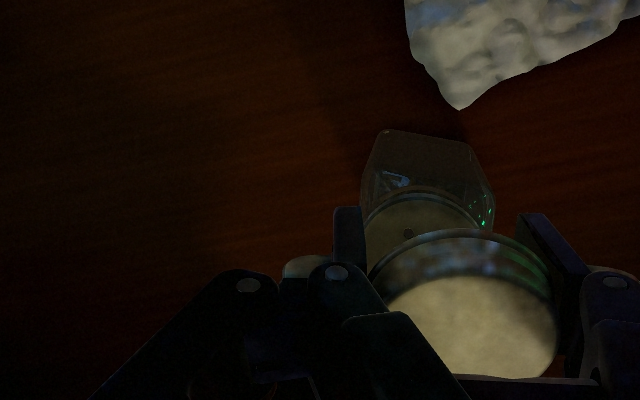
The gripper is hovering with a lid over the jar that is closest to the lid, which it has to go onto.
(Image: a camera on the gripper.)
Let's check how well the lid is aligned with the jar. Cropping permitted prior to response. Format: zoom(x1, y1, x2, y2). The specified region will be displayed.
zoom(260, 20, 640, 400)
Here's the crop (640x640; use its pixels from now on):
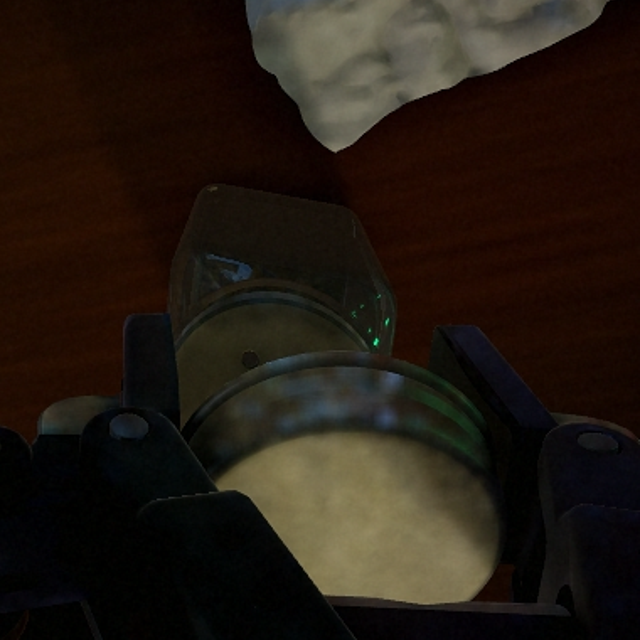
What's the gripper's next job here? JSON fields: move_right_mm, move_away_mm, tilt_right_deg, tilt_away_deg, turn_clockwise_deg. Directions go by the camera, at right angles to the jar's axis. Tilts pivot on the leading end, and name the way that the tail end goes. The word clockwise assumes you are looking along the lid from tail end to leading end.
{"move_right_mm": -7.4, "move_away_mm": 2.8, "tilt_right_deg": -1, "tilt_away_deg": -24, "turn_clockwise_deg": 0}
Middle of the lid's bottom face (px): [330, 478]
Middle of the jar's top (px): [272, 417]
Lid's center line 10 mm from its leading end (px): [342, 534]
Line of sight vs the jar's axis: 20.1°
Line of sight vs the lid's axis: 47.8°
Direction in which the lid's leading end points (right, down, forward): [0.02, -0.60, 0.80]
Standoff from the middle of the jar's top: 35.5 mm
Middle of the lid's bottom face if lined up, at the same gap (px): [281, 503]
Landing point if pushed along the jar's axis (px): [311, 396]
